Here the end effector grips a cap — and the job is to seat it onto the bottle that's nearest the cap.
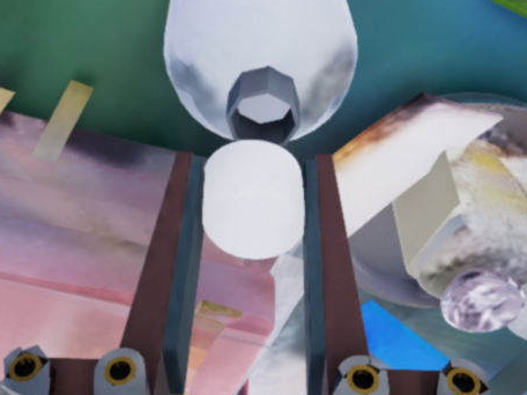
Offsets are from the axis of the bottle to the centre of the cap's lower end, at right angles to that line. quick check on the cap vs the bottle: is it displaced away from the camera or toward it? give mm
away from the camera, 3 mm

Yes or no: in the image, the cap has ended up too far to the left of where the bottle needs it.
Yes

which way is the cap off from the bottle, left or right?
left

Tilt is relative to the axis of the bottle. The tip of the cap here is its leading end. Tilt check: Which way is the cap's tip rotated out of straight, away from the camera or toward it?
The tip is rotated 5° toward the camera.
